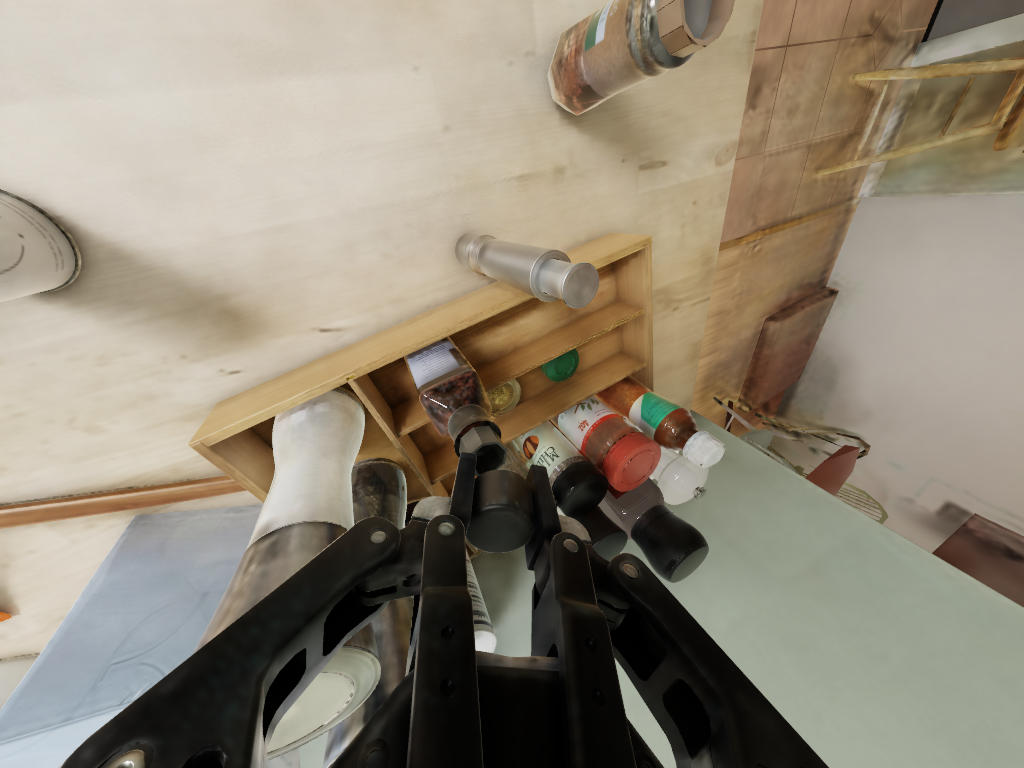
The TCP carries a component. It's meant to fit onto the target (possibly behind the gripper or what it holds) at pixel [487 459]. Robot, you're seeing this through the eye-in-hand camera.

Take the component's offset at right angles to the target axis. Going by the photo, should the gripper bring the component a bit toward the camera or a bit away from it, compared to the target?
A bit away from the camera, 4.2 mm.
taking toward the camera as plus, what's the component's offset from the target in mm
+4.2 mm
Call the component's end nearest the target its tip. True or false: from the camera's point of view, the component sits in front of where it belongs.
True
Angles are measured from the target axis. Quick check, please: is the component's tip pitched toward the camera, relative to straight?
No
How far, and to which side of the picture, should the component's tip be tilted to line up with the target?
21° to the left
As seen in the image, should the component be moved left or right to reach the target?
Right
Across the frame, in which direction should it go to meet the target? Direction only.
right
